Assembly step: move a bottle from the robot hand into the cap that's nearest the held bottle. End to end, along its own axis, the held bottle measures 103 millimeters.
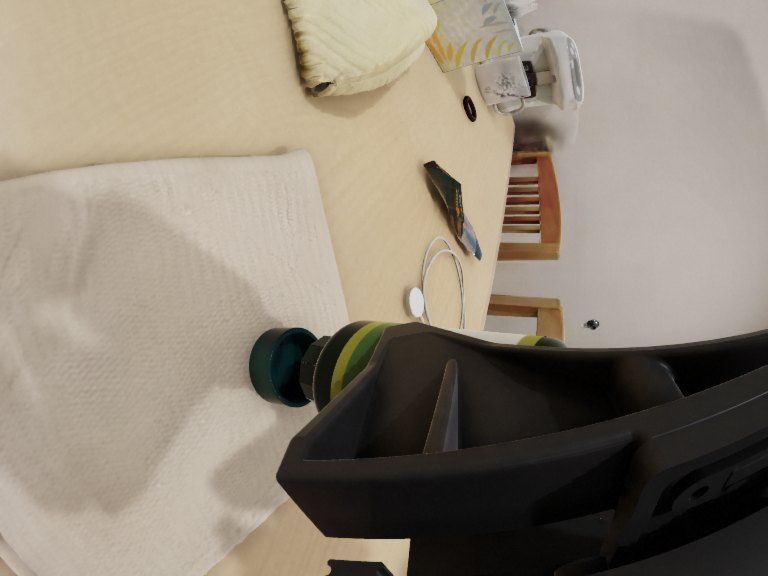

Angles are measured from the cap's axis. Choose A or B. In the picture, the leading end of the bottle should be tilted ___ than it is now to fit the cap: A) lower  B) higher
A
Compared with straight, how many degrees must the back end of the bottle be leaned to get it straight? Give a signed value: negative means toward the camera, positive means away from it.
+8°
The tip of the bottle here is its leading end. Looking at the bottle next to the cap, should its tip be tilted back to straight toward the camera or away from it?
Its tip should be tilted back toward the camera.
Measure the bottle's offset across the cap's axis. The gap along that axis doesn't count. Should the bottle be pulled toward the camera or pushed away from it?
pulled
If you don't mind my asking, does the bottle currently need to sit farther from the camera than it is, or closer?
closer
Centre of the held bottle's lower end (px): [328, 370]
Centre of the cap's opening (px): [299, 367]
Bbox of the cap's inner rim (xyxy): [272, 332, 322, 403]
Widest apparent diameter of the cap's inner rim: 72 px
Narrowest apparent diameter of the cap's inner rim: 50 px
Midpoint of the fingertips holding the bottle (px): [420, 380]
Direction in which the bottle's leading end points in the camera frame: [-0.76, -0.02, 0.65]
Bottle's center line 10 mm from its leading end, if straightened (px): [345, 372]
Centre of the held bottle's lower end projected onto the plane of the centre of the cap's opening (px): [302, 368]
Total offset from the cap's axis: 2.2 mm
